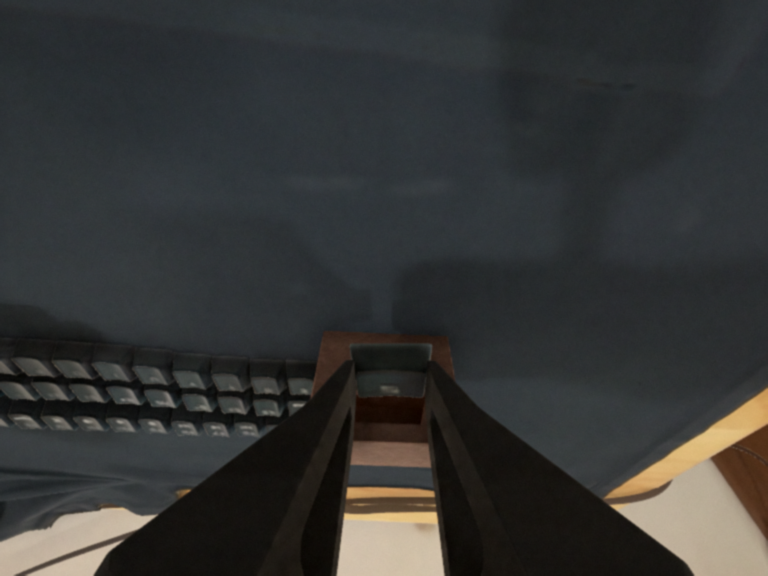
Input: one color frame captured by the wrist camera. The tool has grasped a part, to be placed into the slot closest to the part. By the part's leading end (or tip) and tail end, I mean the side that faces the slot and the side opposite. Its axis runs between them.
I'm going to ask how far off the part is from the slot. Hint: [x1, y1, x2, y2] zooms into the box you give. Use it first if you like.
[310, 300, 470, 460]
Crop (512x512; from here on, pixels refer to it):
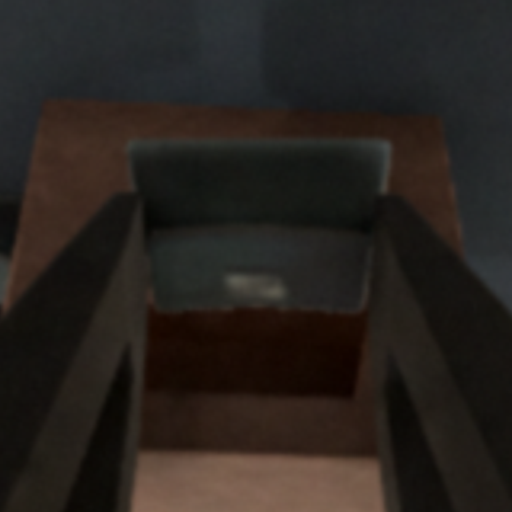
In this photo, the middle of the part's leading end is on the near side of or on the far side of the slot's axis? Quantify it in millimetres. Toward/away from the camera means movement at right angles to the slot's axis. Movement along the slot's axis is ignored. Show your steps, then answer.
Leading end at (258, 279), slot at (251, 344)
Gap along the axis ≈ 13.0 mm
Pushed straight in, it lands at (251, 340)
Its miss has a component of 3.7 px to the far side
Scale that way ≈ 7.75 px/mm
Offset = 3.7 / 7.75 = 0.5 mm
=> far side, 0.5 mm
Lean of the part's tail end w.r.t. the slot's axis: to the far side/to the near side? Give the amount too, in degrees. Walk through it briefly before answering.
If it were straight, the part would be seen about 33° from end-on
It's seen about 36° from end-on
Its tail end leans 36 - 33 = 3° to the far side, so its leading end points to the near side
=> far side, 3°
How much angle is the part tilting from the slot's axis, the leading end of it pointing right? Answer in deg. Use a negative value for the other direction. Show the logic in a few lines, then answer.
Leading end at (258, 279)
10 mm back along its center line: (258, 220)
If it were straight, that would be at (264, 225)
The difference has a component of 7.1 px left
At about 9.53 px/mm, that's 7.1 / 9.53 = 0.7 mm
Its tail end leans asin(0.7 / 10) = 4° that way, so its leading end points right
=> +4
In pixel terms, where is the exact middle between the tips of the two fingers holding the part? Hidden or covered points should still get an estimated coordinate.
(257, 239)
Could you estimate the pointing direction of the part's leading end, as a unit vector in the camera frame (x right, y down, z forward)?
[0.01, 0.80, 0.60]
